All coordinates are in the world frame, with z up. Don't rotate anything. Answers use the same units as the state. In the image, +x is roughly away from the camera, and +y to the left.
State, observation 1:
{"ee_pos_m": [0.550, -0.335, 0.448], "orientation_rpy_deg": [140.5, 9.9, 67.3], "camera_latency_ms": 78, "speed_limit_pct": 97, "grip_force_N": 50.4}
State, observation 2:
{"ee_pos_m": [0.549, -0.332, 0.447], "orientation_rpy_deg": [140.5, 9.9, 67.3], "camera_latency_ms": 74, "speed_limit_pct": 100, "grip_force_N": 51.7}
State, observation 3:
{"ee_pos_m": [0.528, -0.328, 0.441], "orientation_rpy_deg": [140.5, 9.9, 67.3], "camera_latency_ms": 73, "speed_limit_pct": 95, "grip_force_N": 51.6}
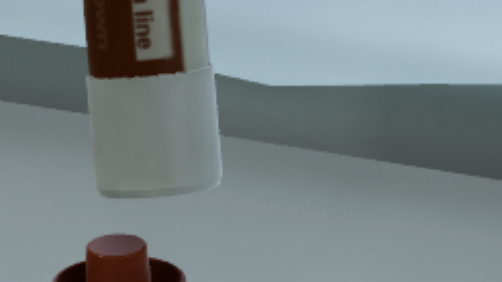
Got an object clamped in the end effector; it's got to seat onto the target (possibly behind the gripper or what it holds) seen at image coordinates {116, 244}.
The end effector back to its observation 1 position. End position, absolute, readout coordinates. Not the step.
[0.550, -0.335, 0.448]

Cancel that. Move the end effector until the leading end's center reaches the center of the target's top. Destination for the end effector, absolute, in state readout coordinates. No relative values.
[0.520, -0.322, 0.436]

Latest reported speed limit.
95%
